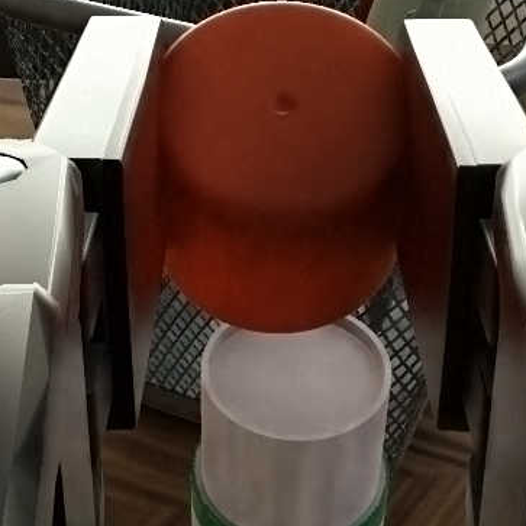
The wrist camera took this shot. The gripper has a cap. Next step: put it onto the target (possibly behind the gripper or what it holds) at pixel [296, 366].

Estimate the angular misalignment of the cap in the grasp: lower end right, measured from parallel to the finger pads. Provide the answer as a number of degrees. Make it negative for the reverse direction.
-1
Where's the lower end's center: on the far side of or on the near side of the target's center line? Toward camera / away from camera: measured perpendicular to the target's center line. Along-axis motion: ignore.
Near side
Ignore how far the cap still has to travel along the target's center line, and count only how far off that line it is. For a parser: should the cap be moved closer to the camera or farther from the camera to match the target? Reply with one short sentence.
It should be moved farther from the camera.
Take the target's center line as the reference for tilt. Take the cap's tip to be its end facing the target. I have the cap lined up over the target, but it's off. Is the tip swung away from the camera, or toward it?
Away from the camera.
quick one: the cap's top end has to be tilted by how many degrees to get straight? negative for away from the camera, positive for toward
-20°
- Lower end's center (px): x=277, y=222
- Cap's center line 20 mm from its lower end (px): x=282, y=113
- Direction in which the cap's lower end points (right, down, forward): [-0.01, 0.50, 0.87]
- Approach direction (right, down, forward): [-0.02, 0.77, 0.64]
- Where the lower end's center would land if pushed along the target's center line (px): x=270, y=388
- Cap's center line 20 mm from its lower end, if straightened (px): x=284, y=61
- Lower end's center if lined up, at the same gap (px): x=306, y=201
